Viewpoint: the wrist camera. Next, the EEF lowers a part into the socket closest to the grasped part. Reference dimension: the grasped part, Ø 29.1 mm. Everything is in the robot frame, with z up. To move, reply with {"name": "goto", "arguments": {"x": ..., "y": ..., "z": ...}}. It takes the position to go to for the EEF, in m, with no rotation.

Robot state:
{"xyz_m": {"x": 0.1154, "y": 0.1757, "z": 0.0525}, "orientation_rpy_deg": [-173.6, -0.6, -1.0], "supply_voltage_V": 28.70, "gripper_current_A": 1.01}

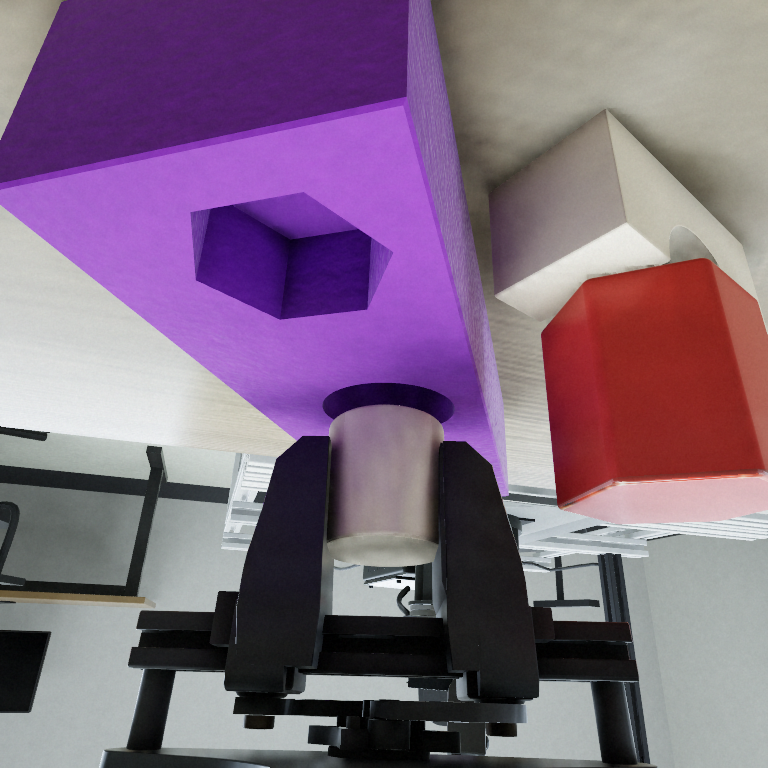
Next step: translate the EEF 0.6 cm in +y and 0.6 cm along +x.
{"name": "goto", "arguments": {"x": 0.1214, "y": 0.1817, "z": 0.0525}}
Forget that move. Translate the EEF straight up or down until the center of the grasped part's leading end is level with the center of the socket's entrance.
{"name": "goto", "arguments": {"x": 0.1154, "y": 0.1757, "z": 0.0476}}
